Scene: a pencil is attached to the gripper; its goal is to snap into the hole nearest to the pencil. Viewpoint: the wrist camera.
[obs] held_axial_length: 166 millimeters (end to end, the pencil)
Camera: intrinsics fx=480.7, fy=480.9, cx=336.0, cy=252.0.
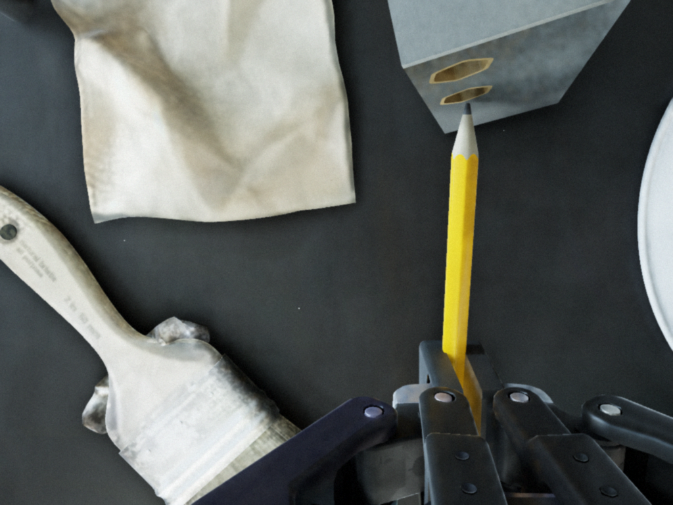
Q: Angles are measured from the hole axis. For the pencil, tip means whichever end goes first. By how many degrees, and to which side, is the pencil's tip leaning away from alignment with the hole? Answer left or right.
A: 15 degrees, right
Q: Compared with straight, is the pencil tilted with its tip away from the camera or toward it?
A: It's tilted with its tip toward the camera.
